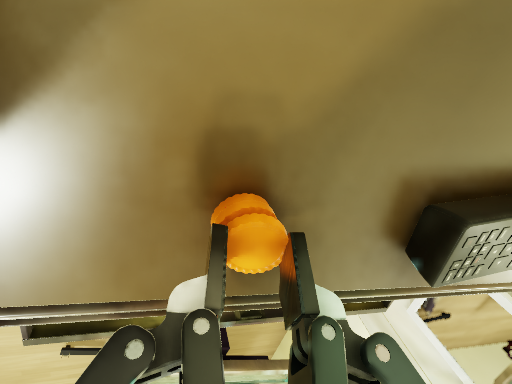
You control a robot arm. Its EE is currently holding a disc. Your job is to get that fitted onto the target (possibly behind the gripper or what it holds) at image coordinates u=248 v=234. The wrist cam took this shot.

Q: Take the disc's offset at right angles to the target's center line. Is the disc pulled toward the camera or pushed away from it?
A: pushed
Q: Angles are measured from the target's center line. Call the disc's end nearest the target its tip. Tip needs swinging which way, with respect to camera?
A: Toward the camera.
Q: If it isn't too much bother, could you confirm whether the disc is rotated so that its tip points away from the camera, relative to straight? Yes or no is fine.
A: Yes
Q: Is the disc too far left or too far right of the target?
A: right
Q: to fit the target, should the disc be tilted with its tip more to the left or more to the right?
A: left
